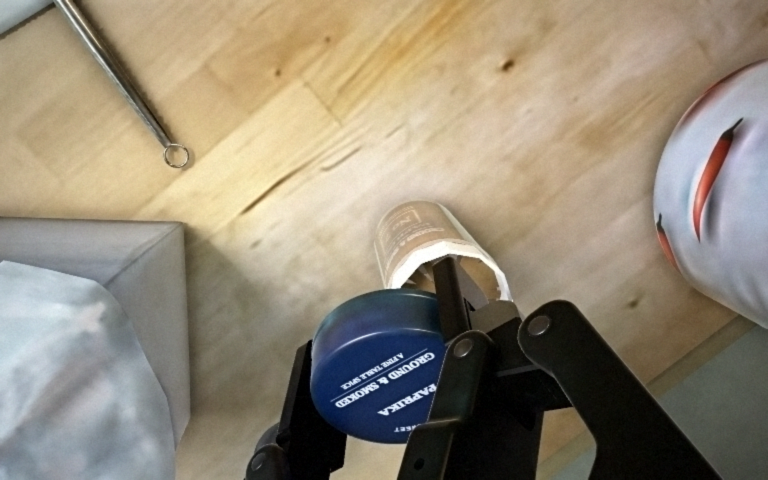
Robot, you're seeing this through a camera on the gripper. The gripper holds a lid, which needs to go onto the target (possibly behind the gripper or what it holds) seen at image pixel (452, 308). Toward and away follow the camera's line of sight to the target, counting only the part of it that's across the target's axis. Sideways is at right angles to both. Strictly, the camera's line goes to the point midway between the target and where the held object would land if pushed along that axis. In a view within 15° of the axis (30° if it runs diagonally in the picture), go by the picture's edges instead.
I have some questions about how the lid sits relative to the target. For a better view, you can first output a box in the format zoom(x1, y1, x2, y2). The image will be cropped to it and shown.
zoom(130, 20, 590, 480)
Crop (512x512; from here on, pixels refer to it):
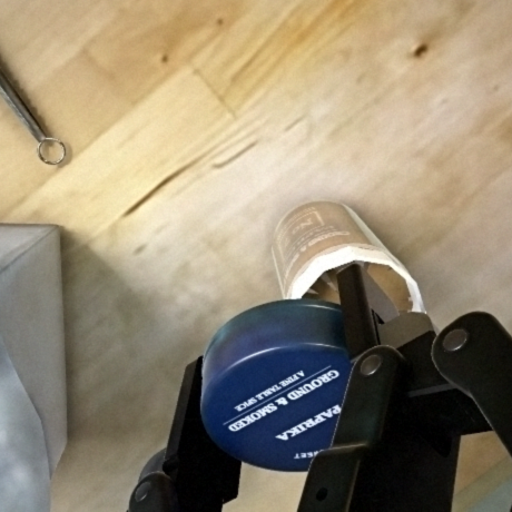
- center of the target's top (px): (359,321)
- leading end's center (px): (297,368)
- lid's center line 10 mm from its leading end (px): (298,397)
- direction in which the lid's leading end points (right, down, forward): [-0.03, -0.60, 0.80]
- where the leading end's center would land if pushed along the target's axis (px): (285,319)

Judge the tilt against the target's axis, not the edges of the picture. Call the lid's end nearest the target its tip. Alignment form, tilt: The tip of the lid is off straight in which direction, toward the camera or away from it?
The tip is off straight by 20.9° toward the camera.

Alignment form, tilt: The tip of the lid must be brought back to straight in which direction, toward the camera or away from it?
The tip must be brought back 20.9° away from the camera.

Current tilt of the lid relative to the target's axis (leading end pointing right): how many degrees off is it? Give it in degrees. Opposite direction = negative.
+10.8

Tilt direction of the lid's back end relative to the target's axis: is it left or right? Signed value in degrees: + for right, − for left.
-10.8

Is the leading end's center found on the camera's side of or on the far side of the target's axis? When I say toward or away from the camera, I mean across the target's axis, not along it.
camera's side

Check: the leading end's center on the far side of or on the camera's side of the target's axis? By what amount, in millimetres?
10.2 mm to the camera's side
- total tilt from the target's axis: 23.4°
